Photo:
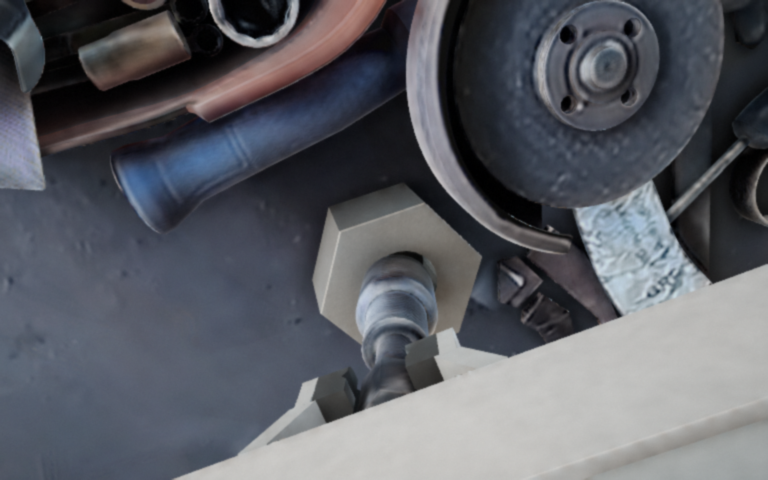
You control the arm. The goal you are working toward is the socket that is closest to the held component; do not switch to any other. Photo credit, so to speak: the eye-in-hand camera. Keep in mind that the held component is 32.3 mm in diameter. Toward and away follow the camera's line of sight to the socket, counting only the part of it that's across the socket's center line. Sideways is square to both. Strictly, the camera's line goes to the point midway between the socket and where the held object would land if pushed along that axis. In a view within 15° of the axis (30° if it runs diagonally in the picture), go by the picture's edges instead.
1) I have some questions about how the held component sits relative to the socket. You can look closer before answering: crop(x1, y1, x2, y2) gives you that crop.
crop(240, 170, 550, 480)
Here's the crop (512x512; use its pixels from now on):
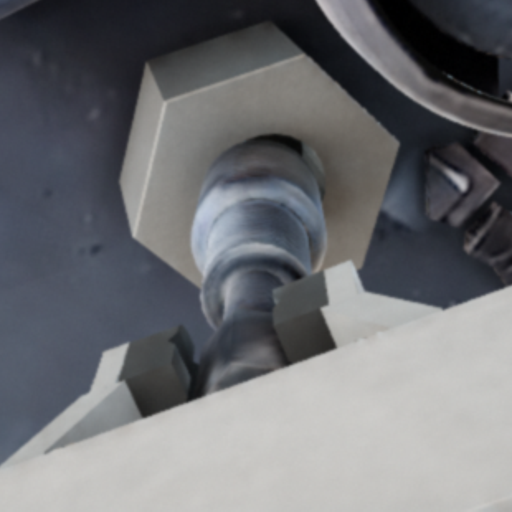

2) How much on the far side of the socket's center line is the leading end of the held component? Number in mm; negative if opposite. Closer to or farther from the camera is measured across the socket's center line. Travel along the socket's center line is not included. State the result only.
-1.7

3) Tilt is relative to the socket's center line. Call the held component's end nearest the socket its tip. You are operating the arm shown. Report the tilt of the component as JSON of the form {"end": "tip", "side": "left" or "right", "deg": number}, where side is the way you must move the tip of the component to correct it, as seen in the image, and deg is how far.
{"end": "tip", "side": "left", "deg": 9}

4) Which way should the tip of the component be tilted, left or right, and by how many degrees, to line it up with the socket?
Left, 9 degrees

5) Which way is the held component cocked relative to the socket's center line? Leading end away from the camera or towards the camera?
away

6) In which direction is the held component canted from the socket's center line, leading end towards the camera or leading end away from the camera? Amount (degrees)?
away, 11°
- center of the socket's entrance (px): (268, 189)
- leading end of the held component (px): (259, 195)
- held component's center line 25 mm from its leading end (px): (258, 228)
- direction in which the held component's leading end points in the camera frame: [0.03, -0.24, 0.97]
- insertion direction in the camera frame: [-0.20, -0.31, 0.93]
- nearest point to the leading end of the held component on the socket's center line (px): (271, 195)
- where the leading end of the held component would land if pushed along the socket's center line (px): (256, 190)
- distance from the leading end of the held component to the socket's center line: 3.4 mm
